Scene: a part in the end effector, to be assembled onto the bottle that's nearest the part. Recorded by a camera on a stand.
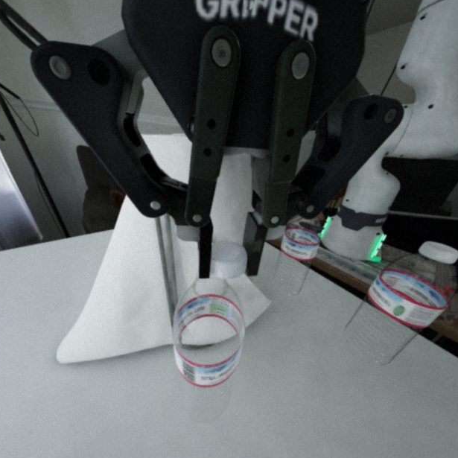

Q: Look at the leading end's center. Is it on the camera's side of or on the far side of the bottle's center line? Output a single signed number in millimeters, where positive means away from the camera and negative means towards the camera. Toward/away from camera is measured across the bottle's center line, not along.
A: -2

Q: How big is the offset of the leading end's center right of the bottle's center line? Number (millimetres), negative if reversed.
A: +11

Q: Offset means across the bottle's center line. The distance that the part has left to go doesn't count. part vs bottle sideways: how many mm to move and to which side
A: 11 mm, left

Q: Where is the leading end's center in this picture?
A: (226, 264)

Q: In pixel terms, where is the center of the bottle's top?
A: (211, 274)

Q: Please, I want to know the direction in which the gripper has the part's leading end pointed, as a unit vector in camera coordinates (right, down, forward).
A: [-0.07, 0.88, 0.48]

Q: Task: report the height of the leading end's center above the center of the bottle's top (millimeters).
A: 12 mm

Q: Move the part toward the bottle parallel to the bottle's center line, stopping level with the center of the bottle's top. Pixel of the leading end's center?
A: (225, 277)

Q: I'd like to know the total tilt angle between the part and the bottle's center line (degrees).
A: 1°
